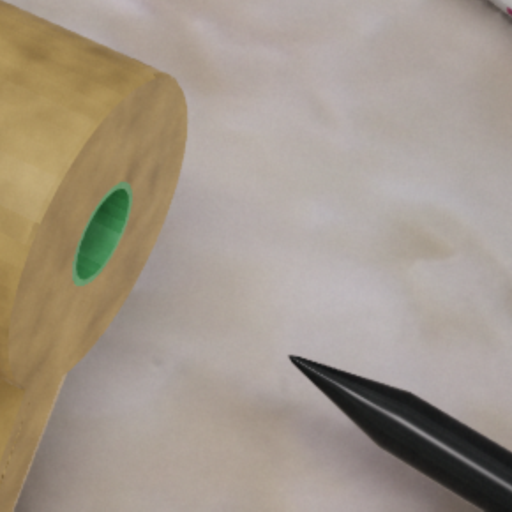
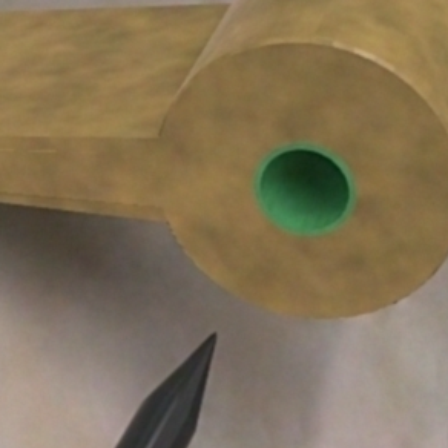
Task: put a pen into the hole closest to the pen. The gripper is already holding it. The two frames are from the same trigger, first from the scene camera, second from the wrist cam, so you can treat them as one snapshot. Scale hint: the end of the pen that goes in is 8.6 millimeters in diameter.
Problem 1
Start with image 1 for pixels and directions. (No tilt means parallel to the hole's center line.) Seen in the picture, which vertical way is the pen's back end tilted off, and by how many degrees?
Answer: Down, 5°

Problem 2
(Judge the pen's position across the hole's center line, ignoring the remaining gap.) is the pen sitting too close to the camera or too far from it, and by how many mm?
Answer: too far from the camera, 7 mm

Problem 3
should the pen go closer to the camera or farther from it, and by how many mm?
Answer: closer to the camera, 7 mm

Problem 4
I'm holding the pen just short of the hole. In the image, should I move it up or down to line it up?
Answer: up

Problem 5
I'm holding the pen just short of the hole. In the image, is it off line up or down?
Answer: down

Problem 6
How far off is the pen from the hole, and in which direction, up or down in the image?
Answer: 4 mm down

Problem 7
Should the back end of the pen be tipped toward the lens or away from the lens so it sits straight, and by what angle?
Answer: Toward the lens, 15°

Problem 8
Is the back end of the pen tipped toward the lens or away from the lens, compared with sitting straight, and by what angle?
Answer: Away from the lens, 15°

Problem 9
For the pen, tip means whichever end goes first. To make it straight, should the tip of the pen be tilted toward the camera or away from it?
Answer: The tip should be tilted 15° away from the camera.
